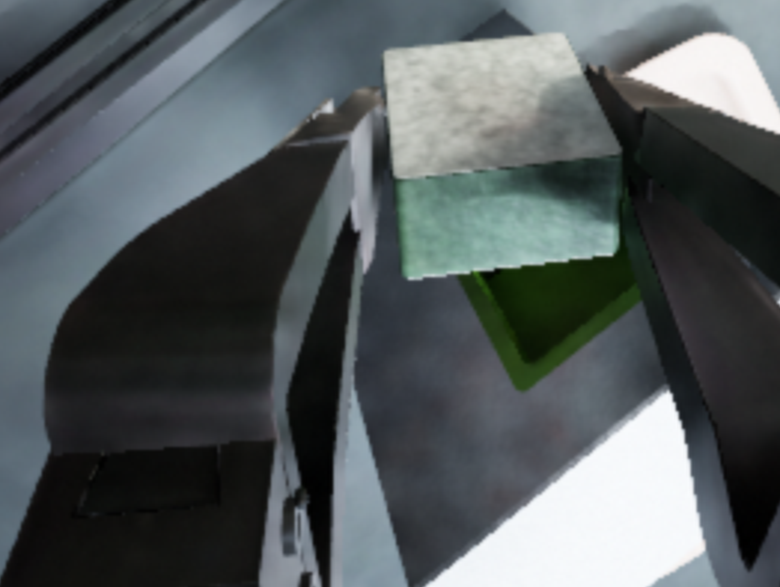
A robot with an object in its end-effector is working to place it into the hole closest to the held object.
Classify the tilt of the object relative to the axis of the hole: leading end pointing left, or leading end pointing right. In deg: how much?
left, 25°
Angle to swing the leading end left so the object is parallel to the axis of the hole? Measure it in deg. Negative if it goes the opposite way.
-25
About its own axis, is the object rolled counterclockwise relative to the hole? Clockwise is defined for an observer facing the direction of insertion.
no
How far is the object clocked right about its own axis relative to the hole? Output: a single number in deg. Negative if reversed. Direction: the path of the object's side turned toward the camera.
-14
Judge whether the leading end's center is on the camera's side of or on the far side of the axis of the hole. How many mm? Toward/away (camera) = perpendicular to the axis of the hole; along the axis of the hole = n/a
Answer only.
camera's side, 10.4 mm
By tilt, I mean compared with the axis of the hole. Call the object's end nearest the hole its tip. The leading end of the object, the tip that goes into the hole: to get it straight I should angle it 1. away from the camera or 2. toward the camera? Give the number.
2
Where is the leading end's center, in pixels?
[491, 191]
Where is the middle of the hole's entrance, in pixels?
[561, 246]
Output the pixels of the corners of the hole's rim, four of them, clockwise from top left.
[459, 247], [587, 150], [684, 245], [527, 368]
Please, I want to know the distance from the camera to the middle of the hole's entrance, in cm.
18.1 cm
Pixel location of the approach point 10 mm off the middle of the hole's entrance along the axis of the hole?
[539, 214]
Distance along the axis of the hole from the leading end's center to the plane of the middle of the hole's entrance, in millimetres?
29.5 mm
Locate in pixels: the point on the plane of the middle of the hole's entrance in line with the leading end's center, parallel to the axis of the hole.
[562, 293]
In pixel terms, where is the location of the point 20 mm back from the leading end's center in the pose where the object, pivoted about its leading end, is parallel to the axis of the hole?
[437, 113]
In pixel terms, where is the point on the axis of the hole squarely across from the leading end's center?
[494, 147]
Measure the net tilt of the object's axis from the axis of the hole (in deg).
27°
